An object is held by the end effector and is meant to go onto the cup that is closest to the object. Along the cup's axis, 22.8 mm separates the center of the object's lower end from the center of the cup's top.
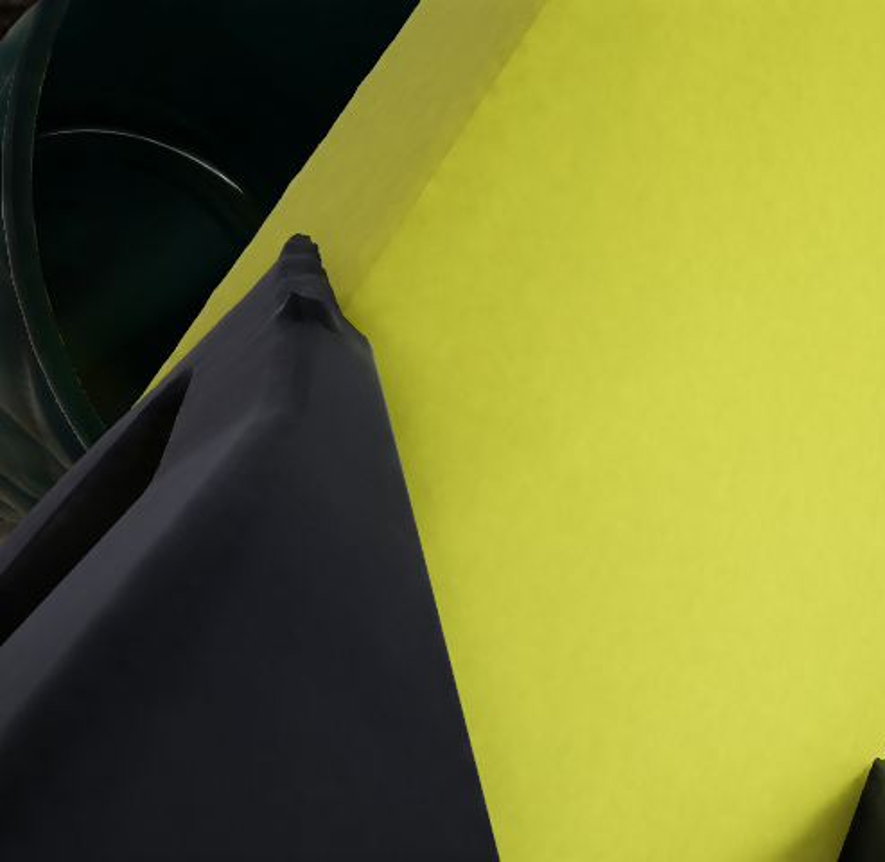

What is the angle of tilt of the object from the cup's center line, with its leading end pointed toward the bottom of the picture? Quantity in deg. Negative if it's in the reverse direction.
-2
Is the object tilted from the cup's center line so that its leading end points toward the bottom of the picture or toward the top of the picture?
Up
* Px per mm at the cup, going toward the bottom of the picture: 8.8
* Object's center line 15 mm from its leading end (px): (662, 393)
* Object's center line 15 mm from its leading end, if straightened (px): (673, 383)
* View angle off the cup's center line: 39°
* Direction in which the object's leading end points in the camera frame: [-0.64, -0.02, 0.77]
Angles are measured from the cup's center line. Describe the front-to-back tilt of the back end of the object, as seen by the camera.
Leaning toward the camera
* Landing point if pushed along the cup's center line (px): (420, 409)
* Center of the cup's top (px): (413, 234)
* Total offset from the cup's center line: 20.1 mm
